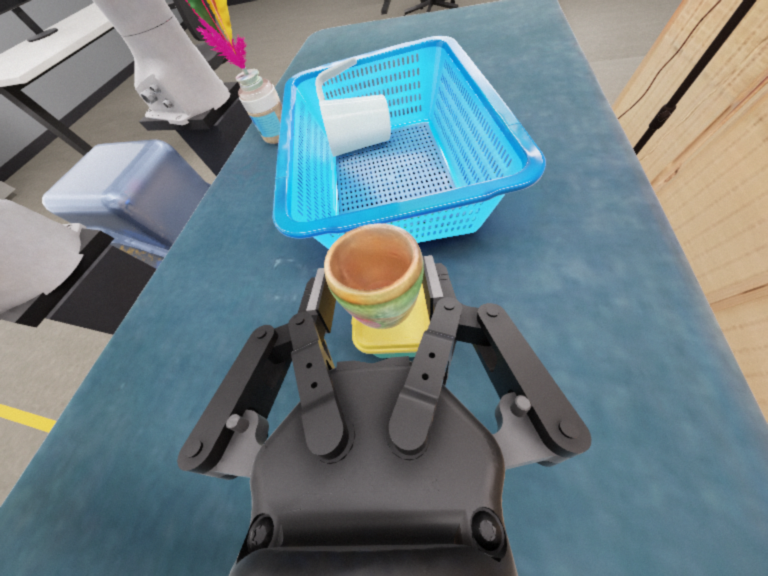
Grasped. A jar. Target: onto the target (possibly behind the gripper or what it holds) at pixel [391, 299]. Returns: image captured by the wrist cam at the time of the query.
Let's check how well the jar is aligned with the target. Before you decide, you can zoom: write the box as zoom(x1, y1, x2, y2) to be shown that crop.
zoom(260, 200, 510, 450)
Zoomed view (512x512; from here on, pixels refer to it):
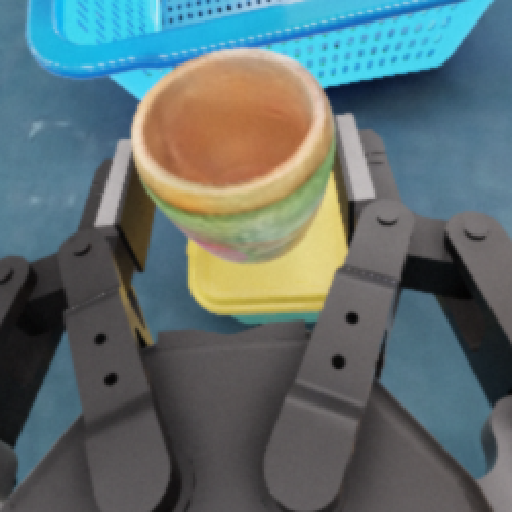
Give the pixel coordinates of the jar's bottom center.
(253, 211)
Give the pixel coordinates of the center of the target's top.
(269, 202)
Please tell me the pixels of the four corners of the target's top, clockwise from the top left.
(200, 128), (338, 116), (356, 295), (191, 302)
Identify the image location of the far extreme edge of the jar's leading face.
(239, 165)
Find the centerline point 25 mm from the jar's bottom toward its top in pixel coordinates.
(242, 170)
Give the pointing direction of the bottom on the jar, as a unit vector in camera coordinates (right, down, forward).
[0.14, 0.58, 0.80]
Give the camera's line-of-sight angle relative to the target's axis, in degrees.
25
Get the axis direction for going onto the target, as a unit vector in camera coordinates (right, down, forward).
[0.14, 0.45, 0.88]
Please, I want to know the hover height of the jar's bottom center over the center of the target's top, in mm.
29.8
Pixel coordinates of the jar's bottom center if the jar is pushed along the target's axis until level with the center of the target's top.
(263, 238)
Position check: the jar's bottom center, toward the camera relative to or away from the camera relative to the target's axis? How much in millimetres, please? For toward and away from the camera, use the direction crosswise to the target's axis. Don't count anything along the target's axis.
15.2 mm toward
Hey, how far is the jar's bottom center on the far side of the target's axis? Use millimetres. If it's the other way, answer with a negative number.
-15.2
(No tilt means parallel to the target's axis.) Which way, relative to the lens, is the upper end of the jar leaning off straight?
Away from the lens
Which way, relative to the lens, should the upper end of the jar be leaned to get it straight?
Toward the lens
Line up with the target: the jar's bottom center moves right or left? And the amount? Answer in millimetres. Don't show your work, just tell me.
7.2 mm right
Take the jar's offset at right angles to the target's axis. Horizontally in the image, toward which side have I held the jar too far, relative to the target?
The left.
